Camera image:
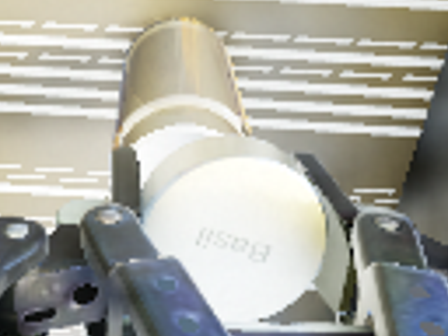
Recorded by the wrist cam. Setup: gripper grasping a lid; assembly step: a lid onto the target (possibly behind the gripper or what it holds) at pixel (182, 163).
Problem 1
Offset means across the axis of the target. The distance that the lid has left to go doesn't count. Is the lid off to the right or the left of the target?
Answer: It's off to the right.
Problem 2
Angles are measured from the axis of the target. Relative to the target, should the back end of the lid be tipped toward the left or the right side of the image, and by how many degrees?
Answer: Toward the left side, 5.3 degrees
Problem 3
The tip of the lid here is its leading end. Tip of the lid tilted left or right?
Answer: Left
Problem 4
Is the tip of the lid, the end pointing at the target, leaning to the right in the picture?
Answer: No
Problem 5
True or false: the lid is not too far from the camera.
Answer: True
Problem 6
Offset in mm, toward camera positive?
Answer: 4.8 mm
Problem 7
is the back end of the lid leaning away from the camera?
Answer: no
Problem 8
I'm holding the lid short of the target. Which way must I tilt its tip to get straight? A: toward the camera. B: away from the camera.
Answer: A
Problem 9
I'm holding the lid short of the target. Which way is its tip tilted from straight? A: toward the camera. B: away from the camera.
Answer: B
